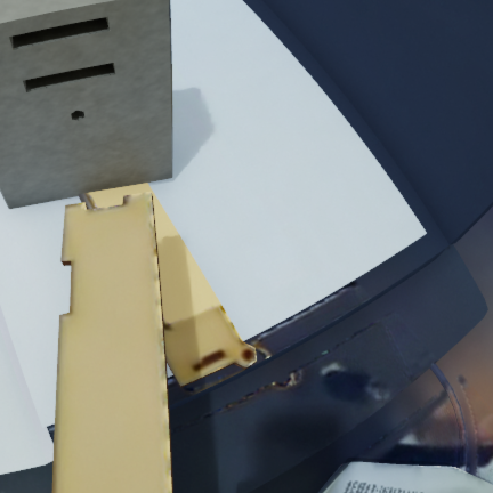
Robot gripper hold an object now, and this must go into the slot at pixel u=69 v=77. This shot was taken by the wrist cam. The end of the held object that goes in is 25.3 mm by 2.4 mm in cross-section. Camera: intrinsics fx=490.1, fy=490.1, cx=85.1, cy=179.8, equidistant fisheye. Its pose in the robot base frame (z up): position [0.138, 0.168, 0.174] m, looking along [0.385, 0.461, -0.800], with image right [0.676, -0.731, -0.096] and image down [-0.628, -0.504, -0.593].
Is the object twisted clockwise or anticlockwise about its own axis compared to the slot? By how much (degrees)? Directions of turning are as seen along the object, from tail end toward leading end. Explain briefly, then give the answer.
Across its leading end, its midline runs from (66, 207) to (151, 192)
Matched to the slot, that would run from (64, 203) to (152, 197)
So it's rolled about 9° anticlockwise
Answer: Anticlockwise, 9°
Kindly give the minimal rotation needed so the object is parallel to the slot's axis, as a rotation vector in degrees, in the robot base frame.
[4, -3, 8]
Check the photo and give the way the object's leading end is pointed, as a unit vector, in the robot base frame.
[0.74, 0.67, -0.09]
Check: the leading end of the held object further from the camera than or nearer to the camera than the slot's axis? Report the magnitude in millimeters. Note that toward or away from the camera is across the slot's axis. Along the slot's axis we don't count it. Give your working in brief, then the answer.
Leading end at (108, 200), slot at (69, 77)
Gap along the axis ≈ 35.5 mm
Pushed straight in, it lands at (90, 111)
Its miss has a component of 37.5 px further from the camera
Scale that way ≈ 2.31 px/mm
Offset = 37.5 / 2.31 = 16.2 mm
Answer: Further, 16.2 mm
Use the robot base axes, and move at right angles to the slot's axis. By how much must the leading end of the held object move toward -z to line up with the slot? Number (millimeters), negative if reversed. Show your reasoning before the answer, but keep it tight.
Move to the right ≈ -4.6 mm, along [0.77, -0.64, 0.03]
Move further from the camera ≈ -16.2 mm, along [0.02, -0.02, -1.00]
z: -4.6 × 0.03 + -16.2 × -1.0 = 16.1 mm
Answer: -16.1
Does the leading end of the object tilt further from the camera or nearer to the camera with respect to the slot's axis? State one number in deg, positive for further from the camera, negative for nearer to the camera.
5
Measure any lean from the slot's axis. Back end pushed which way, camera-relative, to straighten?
Away from the camera.
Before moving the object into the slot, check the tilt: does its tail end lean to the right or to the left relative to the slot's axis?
Left
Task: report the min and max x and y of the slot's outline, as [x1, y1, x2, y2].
[22, 62, 115, 92]
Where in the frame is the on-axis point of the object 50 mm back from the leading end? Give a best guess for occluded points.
(109, 372)
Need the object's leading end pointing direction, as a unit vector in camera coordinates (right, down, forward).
[0.02, -0.75, 0.66]
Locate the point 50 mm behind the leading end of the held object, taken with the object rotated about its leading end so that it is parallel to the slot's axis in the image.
(141, 374)
